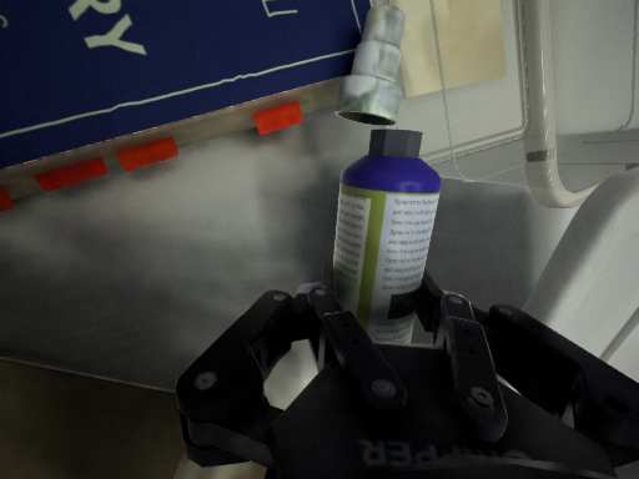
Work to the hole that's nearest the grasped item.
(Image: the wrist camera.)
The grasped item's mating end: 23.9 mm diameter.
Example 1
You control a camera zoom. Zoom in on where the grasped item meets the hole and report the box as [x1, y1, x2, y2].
[280, 70, 500, 290]
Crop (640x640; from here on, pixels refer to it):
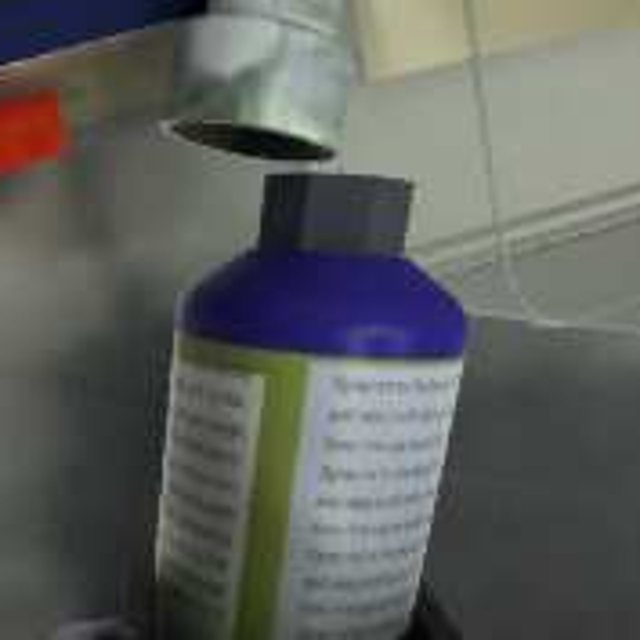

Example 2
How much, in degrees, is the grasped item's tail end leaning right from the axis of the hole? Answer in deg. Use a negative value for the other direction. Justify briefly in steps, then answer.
Leading end at (337, 180)
50 mm back along its center line: (297, 464)
If it were straight, that would be at (267, 462)
The difference has a component of 30.2 px right
At about 5.38 px/mm, that's 30.2 / 5.38 = 5.6 mm
Its tail end leans asin(5.6 / 50) = 6° that way, so its leading end points left
Final answer: 6

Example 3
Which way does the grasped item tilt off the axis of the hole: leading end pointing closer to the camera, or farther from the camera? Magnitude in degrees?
3 degrees closer

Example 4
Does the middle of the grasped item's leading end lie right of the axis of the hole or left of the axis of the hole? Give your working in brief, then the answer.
Leading end at (337, 180), hole at (245, 142)
Gap along the axis ≈ 3.7 mm
Pushed straight in, it lands at (342, 157)
Its miss has a component of 98.0 px right
Scale that way ≈ 5.91 px/mm
Offset = 98.0 / 5.91 = 16.6 mm
Final answer: Right

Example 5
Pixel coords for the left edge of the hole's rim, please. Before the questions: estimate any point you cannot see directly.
(168, 129)

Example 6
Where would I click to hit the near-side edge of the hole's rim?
(244, 126)

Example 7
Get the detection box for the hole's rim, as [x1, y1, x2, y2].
[168, 121, 324, 160]

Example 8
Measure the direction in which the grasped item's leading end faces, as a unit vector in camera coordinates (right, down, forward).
[0.06, -0.95, -0.31]
